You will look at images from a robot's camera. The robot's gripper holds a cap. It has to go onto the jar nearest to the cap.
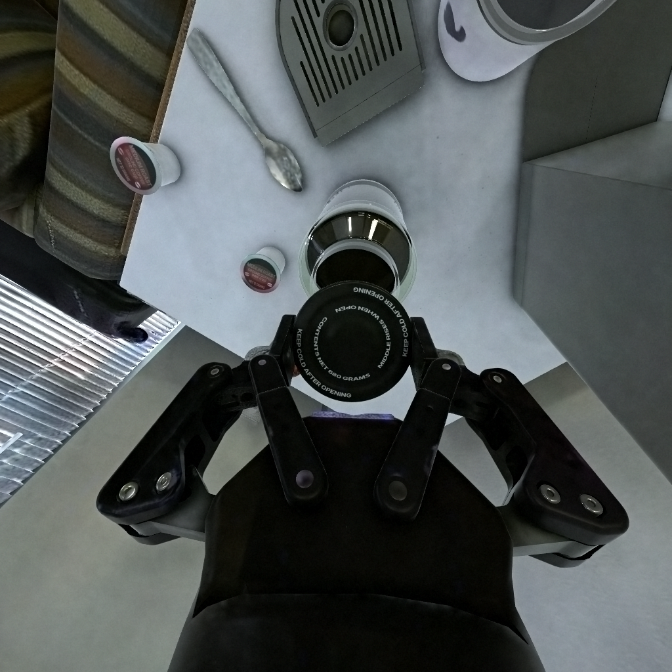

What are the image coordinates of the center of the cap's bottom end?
(351, 340)
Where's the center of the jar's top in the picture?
(353, 290)
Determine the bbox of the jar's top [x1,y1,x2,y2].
[309, 244, 399, 327]
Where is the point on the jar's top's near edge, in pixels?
(358, 244)
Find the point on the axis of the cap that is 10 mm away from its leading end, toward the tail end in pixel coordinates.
(351, 344)
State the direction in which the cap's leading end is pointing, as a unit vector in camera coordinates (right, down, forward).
[0.04, -0.15, 0.99]
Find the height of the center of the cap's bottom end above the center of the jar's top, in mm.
42.2 mm
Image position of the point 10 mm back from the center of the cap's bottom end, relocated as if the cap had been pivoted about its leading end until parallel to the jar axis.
(350, 352)
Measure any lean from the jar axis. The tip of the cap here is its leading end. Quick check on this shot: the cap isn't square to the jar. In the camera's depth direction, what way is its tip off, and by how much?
Away from the camera, 27.4°
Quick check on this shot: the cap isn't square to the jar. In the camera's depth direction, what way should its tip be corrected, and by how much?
Toward the camera, 27.4°
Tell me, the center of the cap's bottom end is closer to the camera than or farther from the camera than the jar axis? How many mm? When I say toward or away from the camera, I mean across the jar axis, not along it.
farther, 10.4 mm
